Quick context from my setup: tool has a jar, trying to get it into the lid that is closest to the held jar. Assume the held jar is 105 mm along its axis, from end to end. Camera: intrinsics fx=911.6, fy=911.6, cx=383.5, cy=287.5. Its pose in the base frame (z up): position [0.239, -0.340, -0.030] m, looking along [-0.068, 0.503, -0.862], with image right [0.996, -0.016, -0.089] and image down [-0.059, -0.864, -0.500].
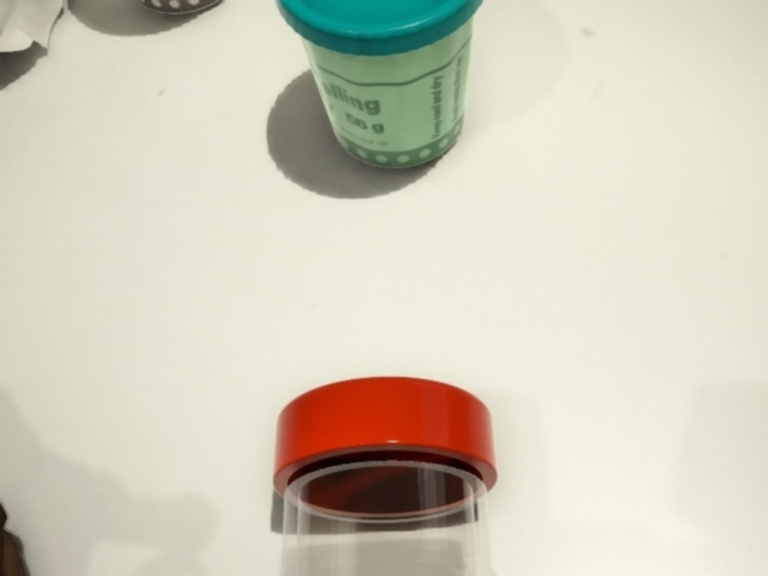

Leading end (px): (385, 493)
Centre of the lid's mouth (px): (385, 483)
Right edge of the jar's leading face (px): (486, 491)
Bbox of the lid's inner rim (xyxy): [286, 449, 483, 511]
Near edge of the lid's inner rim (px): (384, 449)
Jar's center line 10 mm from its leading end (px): (386, 547)
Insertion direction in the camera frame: [-0.02, -0.87, 0.50]
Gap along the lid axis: 3.9 mm
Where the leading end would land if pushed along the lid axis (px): (385, 474)
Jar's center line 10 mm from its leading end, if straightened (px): (386, 547)

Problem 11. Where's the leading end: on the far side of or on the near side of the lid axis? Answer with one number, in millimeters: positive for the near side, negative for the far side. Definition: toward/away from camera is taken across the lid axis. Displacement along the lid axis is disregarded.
5.9

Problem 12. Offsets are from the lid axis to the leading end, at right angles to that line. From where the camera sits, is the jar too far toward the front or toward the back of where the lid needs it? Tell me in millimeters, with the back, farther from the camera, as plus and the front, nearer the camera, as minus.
-5.9 mm

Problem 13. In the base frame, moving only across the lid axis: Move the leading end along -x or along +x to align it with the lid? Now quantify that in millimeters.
-x, 0.5 mm

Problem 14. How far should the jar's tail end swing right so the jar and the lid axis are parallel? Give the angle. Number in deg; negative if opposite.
0

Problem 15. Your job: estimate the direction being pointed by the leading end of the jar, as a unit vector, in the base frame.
[0.00, 1.00, 0.01]

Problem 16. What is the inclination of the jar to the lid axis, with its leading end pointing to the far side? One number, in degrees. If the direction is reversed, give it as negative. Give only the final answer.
0

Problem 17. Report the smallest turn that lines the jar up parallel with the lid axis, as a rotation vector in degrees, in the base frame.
[0, 0, 0]

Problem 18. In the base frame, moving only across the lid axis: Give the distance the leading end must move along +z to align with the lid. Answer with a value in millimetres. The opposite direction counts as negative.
-5.9

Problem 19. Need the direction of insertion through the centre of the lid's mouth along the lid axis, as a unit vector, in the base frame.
[0.00, 1.00, 0.00]
